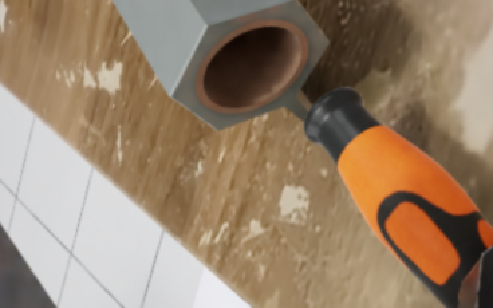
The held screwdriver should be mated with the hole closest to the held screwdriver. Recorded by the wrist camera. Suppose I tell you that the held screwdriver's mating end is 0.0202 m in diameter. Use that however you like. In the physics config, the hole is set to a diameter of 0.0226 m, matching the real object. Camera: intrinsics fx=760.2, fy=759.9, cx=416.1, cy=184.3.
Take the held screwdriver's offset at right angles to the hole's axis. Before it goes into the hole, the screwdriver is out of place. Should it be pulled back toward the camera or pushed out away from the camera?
Pulled back
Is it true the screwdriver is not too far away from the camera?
No
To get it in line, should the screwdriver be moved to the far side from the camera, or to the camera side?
To the camera side, 18 mm.
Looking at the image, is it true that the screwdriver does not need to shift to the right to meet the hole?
Yes
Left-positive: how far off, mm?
-8 mm
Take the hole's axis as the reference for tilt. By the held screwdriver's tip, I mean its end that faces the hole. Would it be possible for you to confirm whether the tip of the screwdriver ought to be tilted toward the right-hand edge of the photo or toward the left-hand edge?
It ought to be tilted toward the right-hand edge.
